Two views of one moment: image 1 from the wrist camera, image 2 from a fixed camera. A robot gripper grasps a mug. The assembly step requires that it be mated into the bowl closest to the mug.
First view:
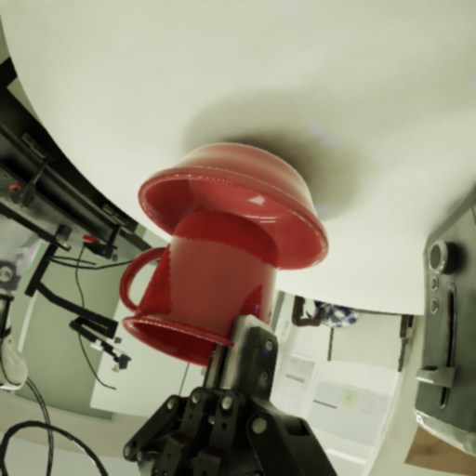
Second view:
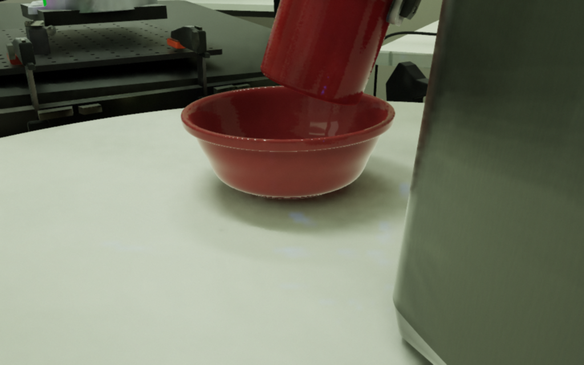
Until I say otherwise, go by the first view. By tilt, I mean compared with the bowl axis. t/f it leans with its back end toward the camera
true
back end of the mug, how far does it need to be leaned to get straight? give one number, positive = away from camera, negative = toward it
+19°
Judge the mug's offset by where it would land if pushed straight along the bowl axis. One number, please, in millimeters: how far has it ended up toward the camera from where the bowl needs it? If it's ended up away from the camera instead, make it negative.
+16 mm
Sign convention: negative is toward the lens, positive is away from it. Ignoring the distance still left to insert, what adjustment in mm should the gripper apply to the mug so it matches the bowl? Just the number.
16
